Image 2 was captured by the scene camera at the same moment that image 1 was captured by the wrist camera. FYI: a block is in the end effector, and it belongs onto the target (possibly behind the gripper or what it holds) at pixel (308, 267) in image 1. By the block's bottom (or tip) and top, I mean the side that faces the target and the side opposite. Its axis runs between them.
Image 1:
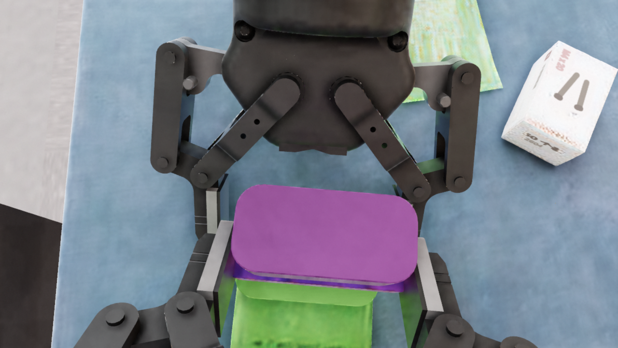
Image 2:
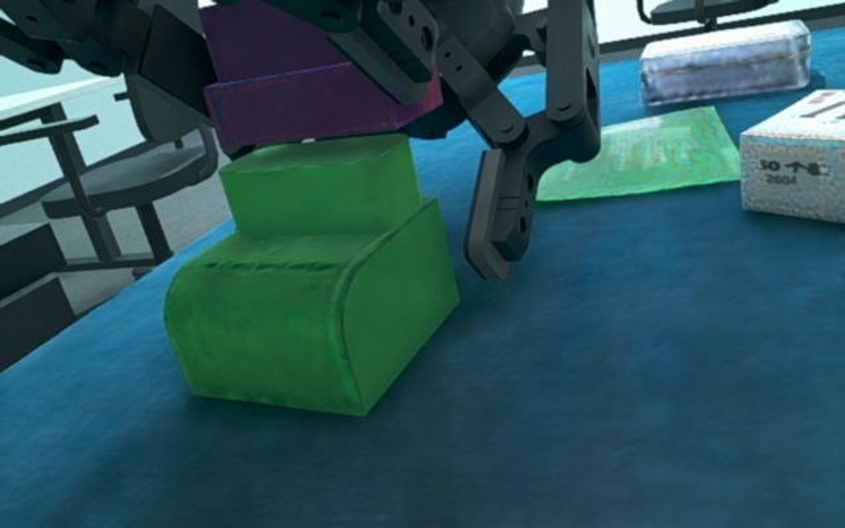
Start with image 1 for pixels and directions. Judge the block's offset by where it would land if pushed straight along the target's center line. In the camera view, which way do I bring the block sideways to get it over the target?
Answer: To the left
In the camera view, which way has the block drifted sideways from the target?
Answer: To the right
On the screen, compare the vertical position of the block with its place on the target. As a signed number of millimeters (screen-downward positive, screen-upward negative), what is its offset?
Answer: -7.8 mm
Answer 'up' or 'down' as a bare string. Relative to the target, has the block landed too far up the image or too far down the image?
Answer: up
